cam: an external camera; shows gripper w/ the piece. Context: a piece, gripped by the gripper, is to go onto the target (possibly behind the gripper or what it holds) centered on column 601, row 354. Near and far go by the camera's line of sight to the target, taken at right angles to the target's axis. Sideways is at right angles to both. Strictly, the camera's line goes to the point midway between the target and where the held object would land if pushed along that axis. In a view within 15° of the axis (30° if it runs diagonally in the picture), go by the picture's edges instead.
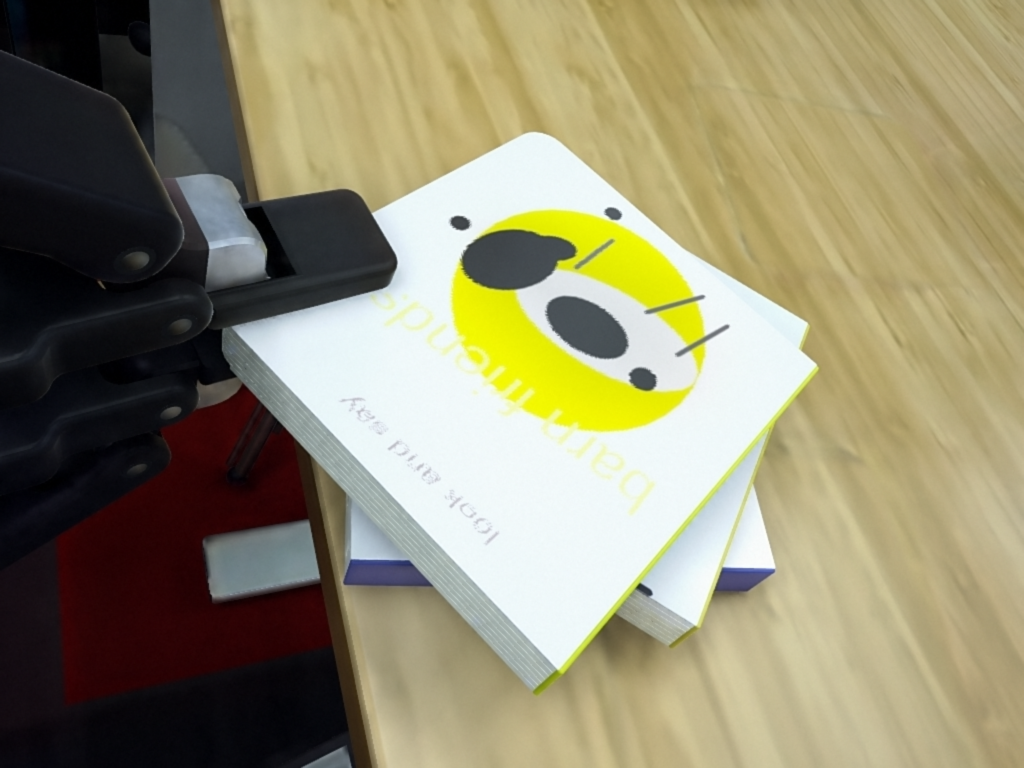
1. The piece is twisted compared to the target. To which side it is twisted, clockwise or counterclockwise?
Clockwise
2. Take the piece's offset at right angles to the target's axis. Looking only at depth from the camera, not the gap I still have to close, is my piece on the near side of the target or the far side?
It's on the near side.
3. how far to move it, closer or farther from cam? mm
farther, 24.4 mm
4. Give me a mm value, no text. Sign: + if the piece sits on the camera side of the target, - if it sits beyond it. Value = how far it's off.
24.4
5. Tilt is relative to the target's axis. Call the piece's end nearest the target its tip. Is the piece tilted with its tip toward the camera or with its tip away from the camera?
It's tilted 1.6° with its tip toward the camera.
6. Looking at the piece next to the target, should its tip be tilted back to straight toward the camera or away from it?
Its tip should be tilted back away from the camera.
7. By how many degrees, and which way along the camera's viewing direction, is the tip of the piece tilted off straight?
1.6° toward the camera
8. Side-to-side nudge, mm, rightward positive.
11.5 mm
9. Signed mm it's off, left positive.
11.5 mm
